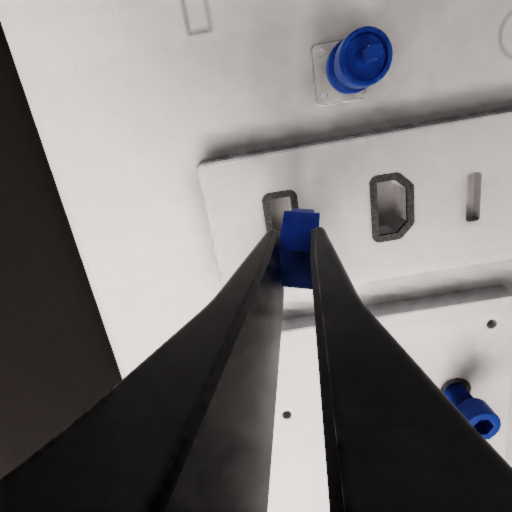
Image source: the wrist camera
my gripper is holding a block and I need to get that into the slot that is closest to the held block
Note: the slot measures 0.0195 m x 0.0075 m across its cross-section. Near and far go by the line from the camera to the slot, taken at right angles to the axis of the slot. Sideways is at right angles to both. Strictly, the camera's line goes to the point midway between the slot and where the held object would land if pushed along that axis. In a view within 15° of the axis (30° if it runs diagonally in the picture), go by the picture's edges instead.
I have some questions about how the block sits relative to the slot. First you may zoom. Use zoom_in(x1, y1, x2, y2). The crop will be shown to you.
zoom_in(200, 170, 340, 310)
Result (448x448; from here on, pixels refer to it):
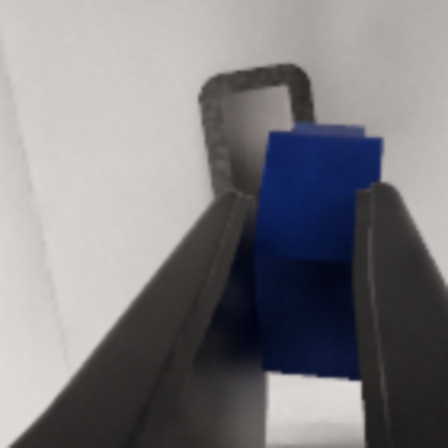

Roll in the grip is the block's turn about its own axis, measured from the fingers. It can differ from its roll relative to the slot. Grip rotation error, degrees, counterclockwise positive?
-7°

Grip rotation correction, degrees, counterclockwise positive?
+7°

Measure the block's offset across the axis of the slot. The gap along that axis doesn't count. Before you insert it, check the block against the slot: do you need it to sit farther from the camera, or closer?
Closer

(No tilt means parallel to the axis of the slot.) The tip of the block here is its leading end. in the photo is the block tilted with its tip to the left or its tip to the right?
right

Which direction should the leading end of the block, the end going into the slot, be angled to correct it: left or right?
left

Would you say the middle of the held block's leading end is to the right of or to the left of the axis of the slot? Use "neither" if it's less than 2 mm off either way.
right

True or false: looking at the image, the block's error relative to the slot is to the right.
True

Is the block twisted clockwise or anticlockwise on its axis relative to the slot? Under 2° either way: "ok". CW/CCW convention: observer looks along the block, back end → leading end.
clockwise

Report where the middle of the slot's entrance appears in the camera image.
x=266, y=178

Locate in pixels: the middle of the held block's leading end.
x=322, y=216

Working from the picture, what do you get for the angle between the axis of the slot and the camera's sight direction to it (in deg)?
15

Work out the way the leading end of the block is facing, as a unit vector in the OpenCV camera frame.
[0.16, -0.35, 0.92]

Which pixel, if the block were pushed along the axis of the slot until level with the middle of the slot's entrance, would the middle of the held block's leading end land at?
x=306, y=184

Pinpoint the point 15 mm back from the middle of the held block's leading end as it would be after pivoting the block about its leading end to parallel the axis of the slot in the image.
x=347, y=266
